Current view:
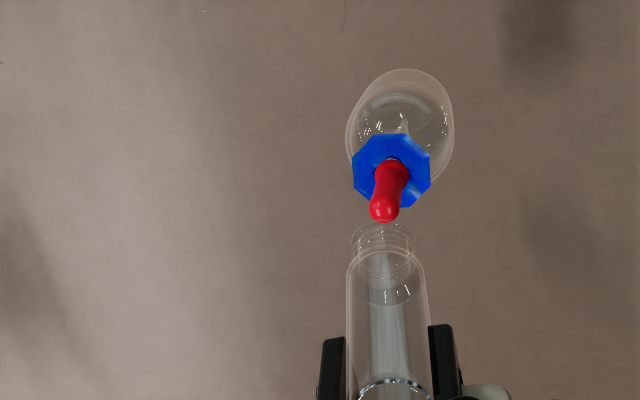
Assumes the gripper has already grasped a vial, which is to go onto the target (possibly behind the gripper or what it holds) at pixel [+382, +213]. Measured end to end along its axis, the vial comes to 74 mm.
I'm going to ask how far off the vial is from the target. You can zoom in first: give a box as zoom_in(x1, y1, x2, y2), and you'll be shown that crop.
zoom_in(330, 200, 460, 330)
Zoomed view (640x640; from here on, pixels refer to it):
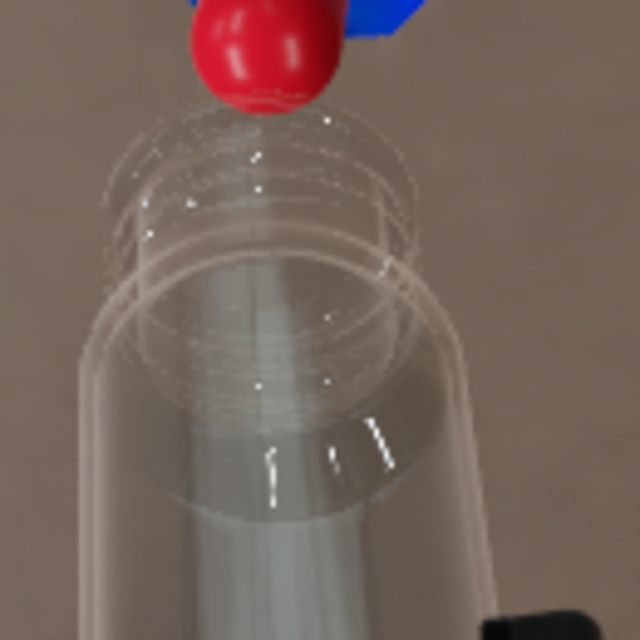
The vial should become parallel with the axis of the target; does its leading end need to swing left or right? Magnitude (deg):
Right, 10°
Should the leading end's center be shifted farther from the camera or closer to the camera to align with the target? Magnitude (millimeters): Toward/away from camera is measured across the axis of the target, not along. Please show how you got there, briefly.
Leading end at [259, 209], target at [260, 65]
Gap along the axis ≈ 30.0 mm
Pushed straight on, it lands at [295, 46]
Its miss has a component of 26.5 px closer to the camera
Scale that way ≈ 11.07 px/mm
Offset = 26.5 / 11.07 = 2.4 mm
So: Farther, 2.4 mm
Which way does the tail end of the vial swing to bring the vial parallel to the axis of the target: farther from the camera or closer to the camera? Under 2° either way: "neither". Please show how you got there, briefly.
Leading end at [259, 209]
30 mm back along its center line: [278, 499]
If it were straight, that would be at [214, 413]
The difference has a component of 77.2 px farther from the camera
At about 12.98 px/mm, that's 77.2 / 12.98 = 5.9 mm
Its tail end leans asin(5.9 / 30) = 11° that way, so its leading end points closer to the camera
So: Closer
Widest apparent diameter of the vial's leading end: 317 px
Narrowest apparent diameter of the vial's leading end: 241 px
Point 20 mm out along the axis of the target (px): [235, 171]
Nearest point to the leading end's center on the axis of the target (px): [221, 230]
